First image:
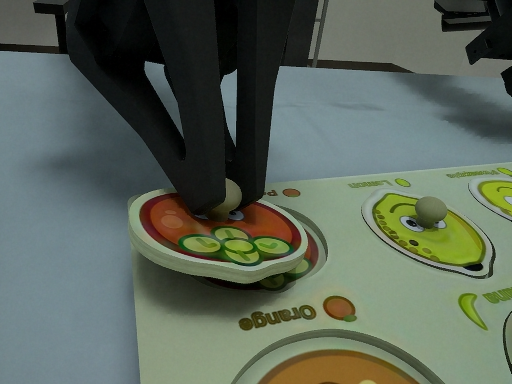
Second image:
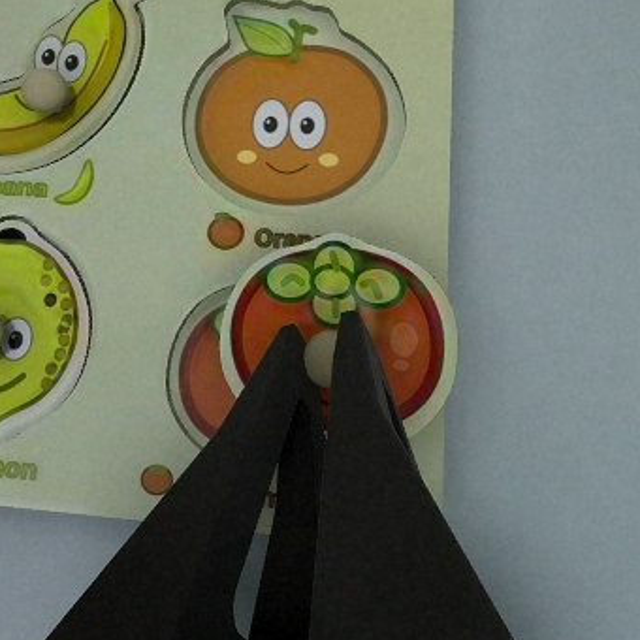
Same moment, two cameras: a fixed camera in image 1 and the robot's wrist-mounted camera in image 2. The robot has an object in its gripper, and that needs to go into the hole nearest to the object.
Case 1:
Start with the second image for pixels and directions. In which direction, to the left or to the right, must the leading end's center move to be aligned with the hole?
left

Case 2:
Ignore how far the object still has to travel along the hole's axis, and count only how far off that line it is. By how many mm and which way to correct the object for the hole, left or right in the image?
15 mm left

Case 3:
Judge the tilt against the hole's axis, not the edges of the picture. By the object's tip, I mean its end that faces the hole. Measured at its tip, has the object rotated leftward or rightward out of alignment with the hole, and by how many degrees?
Rightward, 11°

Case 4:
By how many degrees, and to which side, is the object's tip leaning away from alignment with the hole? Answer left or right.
11 degrees, right

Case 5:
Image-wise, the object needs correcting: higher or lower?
Lower

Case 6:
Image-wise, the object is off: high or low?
High

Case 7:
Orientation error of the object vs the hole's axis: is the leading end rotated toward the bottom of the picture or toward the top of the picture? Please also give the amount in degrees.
up, 6 deg

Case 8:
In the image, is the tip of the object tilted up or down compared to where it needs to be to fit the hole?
up
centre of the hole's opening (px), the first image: (252, 239)
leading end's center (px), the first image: (221, 231)
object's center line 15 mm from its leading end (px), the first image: (232, 186)
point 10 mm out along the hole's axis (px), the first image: (255, 217)
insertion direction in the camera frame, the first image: [-0.11, 0.84, 0.53]
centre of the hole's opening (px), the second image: (275, 375)
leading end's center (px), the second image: (335, 339)
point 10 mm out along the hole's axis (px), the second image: (270, 378)
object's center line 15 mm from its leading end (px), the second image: (319, 348)
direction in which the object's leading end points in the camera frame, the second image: [0.30, 0.07, 0.95]
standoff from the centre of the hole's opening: 14 mm
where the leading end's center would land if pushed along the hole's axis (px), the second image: (337, 338)
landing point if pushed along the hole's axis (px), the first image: (219, 265)

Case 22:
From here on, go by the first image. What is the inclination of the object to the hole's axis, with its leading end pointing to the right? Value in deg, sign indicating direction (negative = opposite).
-8

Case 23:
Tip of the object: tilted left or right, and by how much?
Left by 8°
